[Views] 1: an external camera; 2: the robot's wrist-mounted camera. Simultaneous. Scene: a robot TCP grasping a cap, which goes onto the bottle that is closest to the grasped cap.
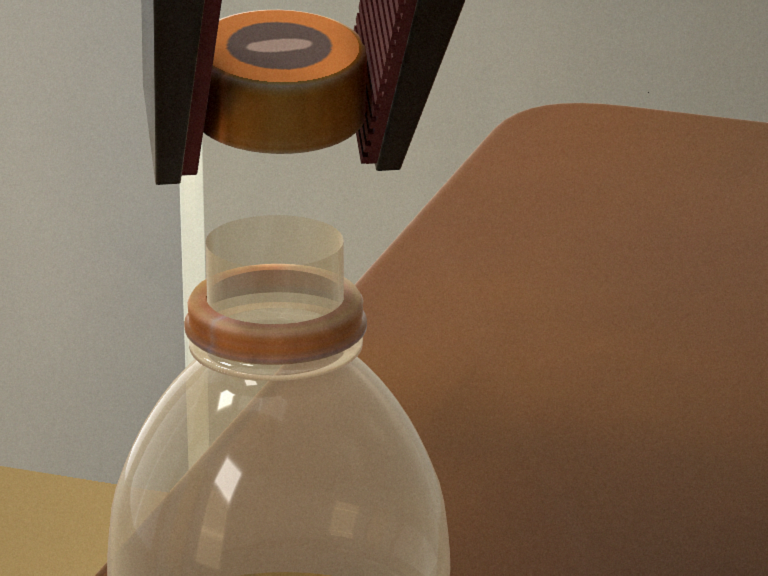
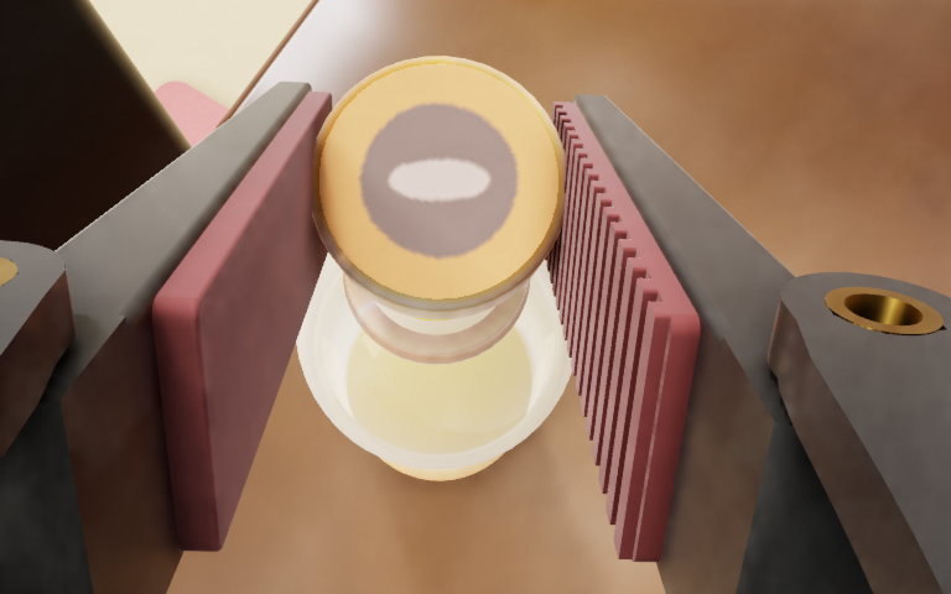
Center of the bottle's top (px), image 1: x=275, y=296
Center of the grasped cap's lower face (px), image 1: x=278, y=111
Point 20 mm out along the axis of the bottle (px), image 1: x=274, y=197
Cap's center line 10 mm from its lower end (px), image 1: x=279, y=63
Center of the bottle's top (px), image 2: x=437, y=263
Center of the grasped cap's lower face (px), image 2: x=439, y=201
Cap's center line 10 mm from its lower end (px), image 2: x=439, y=186
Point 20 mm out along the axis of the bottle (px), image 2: x=436, y=228
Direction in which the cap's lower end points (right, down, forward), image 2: [-0.04, 0.09, 1.00]
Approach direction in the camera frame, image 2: [-0.04, 0.23, 0.97]
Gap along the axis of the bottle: 37.7 mm
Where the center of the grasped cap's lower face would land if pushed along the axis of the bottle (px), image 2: x=439, y=273
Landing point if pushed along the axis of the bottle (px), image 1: x=280, y=299

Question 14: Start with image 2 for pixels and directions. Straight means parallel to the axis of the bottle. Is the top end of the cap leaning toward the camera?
Yes

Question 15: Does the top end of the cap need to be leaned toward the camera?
No

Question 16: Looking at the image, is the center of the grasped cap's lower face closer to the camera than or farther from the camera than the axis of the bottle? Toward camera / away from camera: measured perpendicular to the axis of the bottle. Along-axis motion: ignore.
Closer

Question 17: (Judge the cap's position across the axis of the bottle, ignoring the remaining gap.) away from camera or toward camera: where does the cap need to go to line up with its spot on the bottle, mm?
away from camera, 1.9 mm

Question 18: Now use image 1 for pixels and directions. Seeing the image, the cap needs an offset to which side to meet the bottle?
The left

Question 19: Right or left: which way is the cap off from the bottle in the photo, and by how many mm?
Right, 0.8 mm
